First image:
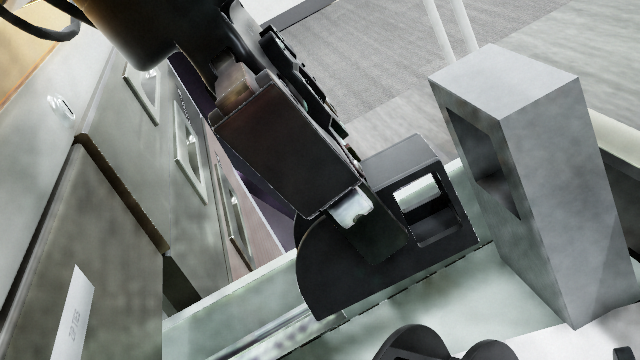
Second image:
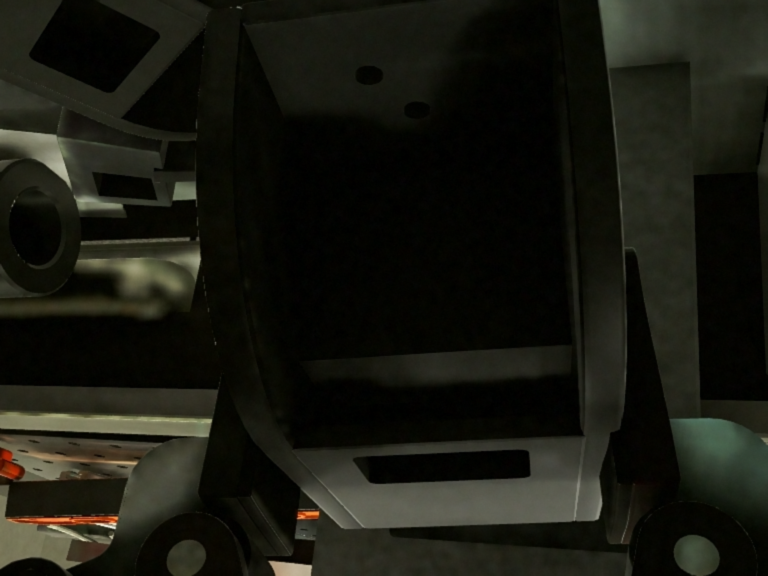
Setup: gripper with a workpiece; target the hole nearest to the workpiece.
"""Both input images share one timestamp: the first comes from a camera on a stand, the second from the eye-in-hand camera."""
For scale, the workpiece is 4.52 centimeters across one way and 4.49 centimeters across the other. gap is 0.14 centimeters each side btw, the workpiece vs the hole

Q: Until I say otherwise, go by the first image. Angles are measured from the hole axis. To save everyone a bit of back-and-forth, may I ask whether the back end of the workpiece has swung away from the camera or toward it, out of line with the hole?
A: Away

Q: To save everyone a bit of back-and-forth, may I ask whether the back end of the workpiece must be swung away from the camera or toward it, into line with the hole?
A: Toward

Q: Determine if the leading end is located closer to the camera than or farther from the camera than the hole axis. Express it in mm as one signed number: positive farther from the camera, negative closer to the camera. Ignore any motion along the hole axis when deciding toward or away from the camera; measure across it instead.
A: -6.1

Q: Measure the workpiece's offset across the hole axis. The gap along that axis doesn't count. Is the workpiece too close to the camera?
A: Yes.

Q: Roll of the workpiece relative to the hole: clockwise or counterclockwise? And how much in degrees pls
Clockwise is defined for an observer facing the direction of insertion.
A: Counterclockwise, 6.7 degrees

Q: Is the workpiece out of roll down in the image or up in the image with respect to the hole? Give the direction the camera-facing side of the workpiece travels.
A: Up

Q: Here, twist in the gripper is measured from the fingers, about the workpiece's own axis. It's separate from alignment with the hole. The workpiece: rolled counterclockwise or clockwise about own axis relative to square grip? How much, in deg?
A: Counterclockwise, 0.8 degrees
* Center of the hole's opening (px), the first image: (481, 161)
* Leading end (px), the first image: (448, 184)
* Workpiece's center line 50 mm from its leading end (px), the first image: (352, 232)
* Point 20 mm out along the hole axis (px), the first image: (445, 181)
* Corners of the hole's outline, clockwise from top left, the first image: (444, 106), (489, 135), (521, 221), (475, 182)
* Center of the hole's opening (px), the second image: (513, 423)
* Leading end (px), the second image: (462, 401)
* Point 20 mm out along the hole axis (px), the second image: (496, 394)
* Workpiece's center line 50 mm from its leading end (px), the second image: (432, 283)
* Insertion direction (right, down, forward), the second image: [0.28, 0.40, 0.87]
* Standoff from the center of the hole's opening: 20.7 mm
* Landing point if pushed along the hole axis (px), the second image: (483, 431)
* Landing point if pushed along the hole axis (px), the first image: (486, 163)

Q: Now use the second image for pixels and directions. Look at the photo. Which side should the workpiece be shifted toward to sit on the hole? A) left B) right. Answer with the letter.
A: B

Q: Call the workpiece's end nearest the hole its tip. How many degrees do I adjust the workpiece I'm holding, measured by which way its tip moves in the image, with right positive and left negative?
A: 7.0°

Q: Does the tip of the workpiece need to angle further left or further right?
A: Further right
